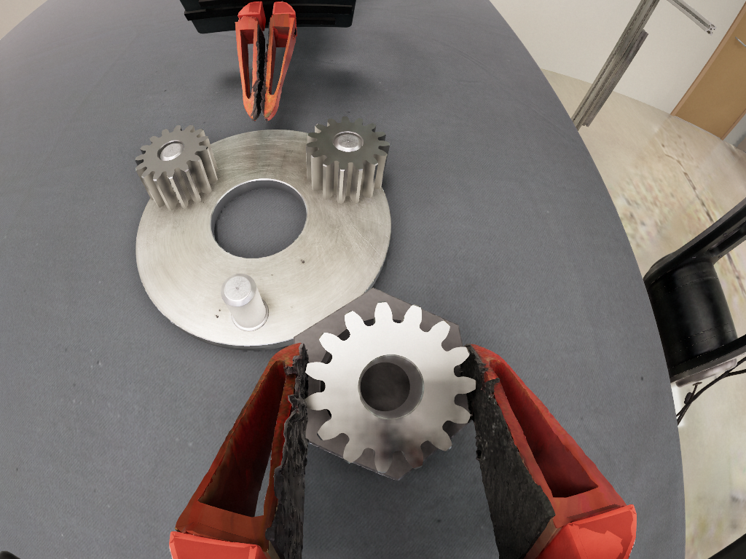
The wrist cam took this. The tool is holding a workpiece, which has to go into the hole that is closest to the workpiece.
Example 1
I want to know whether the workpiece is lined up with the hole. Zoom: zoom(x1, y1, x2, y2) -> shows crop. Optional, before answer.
zoom(200, 289, 470, 559)
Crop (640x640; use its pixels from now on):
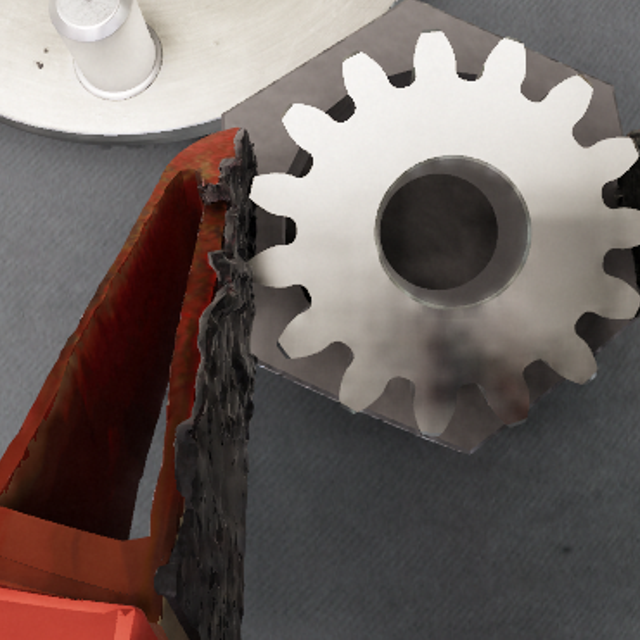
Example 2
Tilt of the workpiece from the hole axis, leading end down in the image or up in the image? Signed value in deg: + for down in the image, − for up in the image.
-11
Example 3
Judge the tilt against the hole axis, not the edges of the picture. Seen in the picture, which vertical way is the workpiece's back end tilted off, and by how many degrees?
Down, 11°
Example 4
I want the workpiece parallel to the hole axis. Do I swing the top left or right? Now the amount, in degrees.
Right, 5 degrees
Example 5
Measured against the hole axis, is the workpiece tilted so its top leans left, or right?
Left
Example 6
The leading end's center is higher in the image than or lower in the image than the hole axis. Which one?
Lower
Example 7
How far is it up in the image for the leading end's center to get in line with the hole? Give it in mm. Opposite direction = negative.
5
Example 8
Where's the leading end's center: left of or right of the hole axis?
Left
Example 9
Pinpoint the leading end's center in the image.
(438, 231)
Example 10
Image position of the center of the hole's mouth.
(439, 213)
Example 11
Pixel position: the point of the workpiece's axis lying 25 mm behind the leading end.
(453, 232)
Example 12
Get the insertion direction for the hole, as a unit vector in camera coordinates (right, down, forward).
[-0.11, 0.46, 0.88]
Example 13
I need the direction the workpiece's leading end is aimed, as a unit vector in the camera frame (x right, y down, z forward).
[-0.03, 0.28, 0.96]
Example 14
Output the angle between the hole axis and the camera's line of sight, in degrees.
14 degrees
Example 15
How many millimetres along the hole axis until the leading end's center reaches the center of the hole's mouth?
Hard to tell from nearly end-on: roughly 3 to 16 mm. A side view would settle it.
